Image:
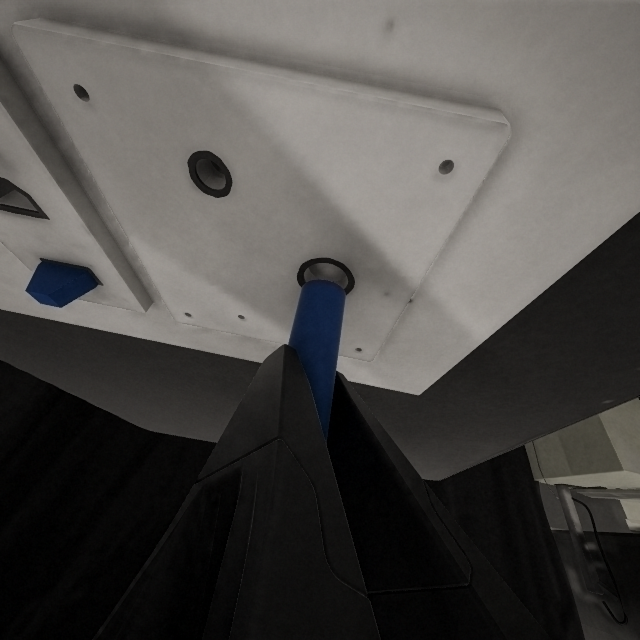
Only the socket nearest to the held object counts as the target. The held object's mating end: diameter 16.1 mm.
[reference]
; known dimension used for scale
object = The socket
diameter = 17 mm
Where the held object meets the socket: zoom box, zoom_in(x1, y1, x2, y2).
zoom_in(190, 180, 410, 400)
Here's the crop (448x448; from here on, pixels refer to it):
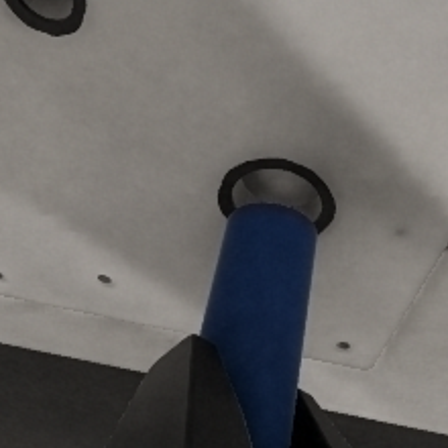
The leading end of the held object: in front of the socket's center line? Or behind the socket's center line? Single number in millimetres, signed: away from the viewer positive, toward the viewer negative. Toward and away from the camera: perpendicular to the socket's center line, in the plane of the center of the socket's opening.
-2.3
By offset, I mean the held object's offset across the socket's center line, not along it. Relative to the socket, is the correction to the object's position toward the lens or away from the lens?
Away from the lens
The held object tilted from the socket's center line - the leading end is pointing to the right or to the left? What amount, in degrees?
1° left
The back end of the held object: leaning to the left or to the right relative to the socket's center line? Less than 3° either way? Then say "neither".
neither
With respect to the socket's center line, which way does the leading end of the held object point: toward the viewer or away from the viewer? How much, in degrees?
6° toward
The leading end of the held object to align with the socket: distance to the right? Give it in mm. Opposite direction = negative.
-0.2
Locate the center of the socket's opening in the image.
[276, 204]
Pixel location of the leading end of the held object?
[272, 229]
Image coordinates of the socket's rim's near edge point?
[283, 169]
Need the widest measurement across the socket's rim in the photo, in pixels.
92
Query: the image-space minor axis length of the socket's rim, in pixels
65
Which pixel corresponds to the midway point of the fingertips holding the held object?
[243, 377]
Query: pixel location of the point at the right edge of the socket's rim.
[321, 214]
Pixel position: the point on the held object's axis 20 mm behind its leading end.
[252, 332]
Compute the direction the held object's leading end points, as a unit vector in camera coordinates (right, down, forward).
[0.16, -0.85, 0.50]
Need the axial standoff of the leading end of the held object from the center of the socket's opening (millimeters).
8.6
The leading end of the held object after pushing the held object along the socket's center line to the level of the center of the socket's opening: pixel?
[279, 195]
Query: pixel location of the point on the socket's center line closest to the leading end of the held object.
[268, 238]
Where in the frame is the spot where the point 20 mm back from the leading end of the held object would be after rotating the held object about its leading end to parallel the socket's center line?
[251, 325]
